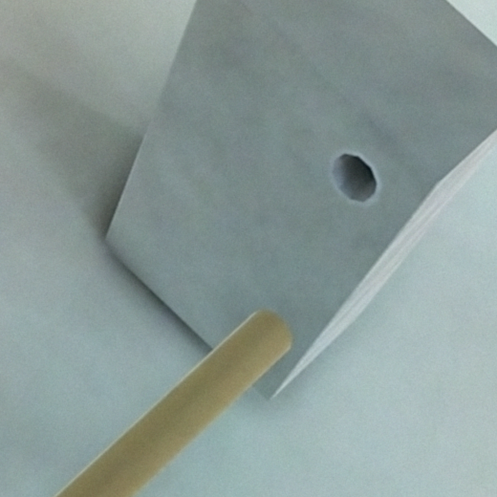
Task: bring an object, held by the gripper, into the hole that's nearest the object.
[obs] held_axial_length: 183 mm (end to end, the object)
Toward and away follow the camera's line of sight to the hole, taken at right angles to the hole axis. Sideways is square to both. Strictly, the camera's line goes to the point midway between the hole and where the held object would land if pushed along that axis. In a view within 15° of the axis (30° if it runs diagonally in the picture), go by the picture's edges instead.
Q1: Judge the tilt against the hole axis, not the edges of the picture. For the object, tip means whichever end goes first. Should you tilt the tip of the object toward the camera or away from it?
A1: toward
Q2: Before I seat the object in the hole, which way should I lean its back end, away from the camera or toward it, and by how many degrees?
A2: Away from the camera, by 3 degrees.
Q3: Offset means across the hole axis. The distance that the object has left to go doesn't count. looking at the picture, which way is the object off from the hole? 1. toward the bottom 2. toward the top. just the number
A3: 1
